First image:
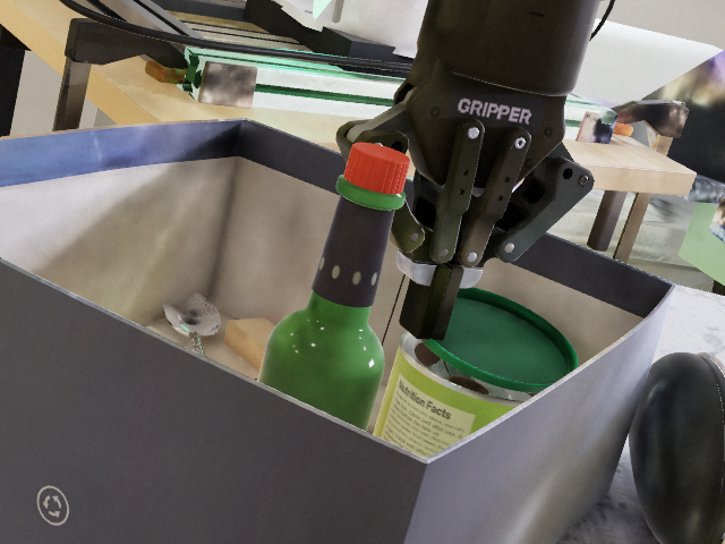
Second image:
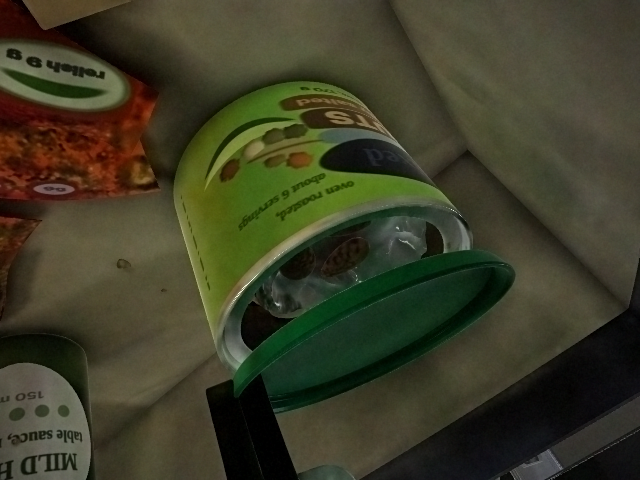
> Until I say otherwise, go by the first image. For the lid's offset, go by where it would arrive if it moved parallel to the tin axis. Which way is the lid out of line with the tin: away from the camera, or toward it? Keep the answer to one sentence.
It is out of line away from the camera.
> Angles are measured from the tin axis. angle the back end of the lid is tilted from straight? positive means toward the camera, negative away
+7°
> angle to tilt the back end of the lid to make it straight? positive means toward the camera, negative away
-7°
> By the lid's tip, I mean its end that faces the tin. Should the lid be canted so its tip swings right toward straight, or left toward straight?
Right
